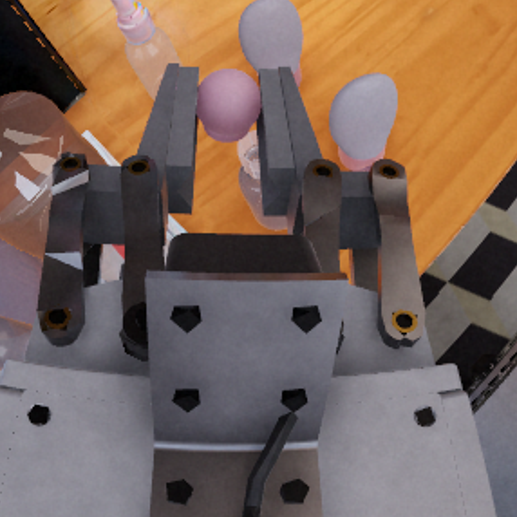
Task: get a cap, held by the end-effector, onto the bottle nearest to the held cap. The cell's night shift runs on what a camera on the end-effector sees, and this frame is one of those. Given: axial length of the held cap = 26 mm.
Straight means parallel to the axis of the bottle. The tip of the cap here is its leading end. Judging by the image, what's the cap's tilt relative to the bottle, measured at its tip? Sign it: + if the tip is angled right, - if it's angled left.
-16°
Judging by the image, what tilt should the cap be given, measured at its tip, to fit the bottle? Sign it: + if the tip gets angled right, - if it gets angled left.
16°
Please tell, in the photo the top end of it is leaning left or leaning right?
right
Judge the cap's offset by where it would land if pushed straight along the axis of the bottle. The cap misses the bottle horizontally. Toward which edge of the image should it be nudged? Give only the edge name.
right
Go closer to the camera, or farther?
Farther.
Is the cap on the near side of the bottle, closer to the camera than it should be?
Yes
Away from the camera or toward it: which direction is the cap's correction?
Away from the camera.
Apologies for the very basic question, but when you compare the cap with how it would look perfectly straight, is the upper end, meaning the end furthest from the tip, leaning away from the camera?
Yes
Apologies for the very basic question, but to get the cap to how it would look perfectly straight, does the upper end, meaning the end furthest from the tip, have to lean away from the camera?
No
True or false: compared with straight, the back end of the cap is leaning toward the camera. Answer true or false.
false
